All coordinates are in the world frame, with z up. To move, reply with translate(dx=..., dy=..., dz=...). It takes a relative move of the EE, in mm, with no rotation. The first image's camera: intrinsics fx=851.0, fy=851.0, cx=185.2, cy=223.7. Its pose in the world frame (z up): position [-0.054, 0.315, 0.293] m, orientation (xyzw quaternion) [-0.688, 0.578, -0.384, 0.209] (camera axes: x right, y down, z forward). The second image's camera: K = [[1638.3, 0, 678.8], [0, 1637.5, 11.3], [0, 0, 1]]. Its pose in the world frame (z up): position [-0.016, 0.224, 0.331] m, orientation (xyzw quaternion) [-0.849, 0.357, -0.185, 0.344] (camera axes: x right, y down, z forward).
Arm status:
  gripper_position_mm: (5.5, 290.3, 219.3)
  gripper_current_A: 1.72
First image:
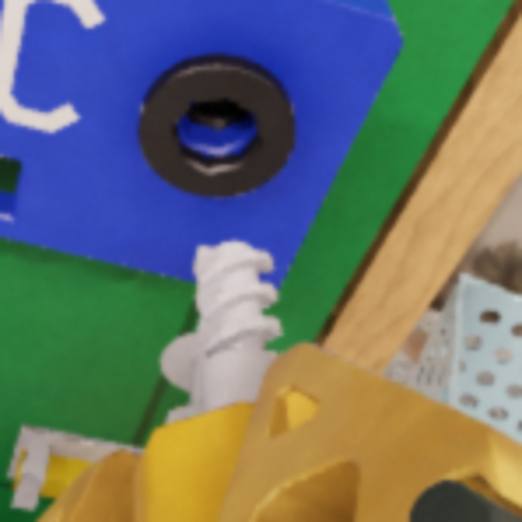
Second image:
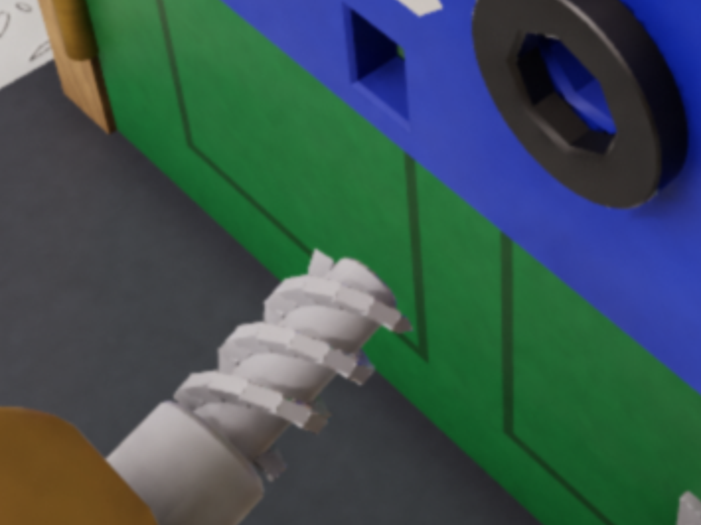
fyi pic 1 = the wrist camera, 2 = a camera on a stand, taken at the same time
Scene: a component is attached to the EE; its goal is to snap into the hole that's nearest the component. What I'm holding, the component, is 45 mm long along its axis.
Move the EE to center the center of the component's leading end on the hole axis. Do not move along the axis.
translate(dx=0.0, dy=2.9, dz=1.6)
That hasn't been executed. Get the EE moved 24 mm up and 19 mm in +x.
translate(dx=19.0, dy=0.0, dz=24.0)
